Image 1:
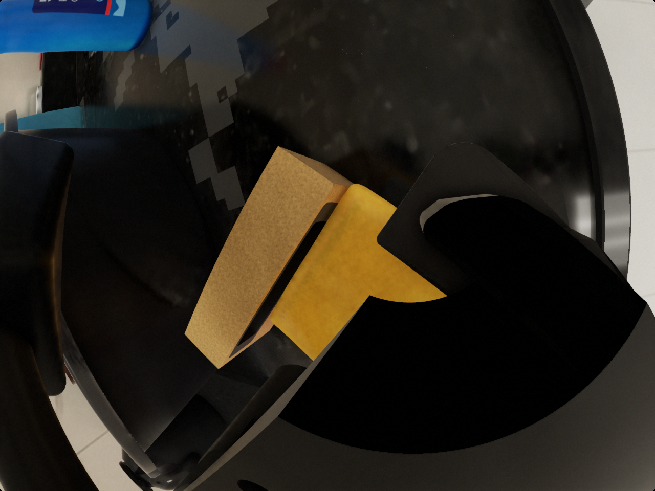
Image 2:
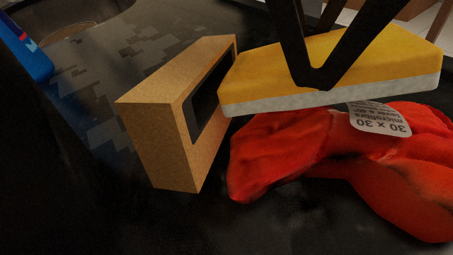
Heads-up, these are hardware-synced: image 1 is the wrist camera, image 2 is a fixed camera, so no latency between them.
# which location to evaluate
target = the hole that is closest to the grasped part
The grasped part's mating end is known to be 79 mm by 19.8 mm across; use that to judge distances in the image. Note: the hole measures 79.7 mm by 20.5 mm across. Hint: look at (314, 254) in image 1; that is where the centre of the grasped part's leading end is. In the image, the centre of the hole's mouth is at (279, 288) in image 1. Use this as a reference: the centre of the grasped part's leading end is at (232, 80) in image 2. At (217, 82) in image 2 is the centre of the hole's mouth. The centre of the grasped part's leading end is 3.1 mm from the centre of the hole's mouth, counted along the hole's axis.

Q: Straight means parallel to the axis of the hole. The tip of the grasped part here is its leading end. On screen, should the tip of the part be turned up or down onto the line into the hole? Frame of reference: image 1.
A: down

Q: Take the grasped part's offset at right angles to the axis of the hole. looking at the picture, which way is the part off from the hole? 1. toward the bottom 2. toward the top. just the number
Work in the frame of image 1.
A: 2

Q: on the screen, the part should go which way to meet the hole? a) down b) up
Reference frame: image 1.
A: a

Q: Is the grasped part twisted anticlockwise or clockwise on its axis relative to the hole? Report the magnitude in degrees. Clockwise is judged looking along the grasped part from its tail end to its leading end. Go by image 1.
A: 1.1 deg clockwise

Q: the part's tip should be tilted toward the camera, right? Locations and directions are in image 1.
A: yes

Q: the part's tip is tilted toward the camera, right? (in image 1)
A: no
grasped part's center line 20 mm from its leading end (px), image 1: (346, 281)
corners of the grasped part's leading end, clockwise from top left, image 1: (350, 181), (365, 188), (288, 309), (266, 317)
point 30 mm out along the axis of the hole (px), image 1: (327, 328)
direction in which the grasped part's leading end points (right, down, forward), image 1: [-0.73, -0.58, 0.35]
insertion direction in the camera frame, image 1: [-0.78, -0.60, 0.19]
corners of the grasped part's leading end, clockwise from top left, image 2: (238, 52), (243, 74), (223, 119), (214, 91)
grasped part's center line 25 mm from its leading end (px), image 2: (266, 74)
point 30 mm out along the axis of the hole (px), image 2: (265, 82)
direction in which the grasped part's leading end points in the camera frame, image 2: [-0.93, 0.12, 0.34]
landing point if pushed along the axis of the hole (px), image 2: (228, 80)
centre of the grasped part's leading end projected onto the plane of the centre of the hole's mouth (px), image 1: (309, 250)

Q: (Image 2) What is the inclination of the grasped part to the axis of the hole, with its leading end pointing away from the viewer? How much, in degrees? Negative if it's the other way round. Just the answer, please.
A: 1.7

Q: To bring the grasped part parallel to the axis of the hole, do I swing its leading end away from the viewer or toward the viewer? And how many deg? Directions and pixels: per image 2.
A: 1.7 deg toward
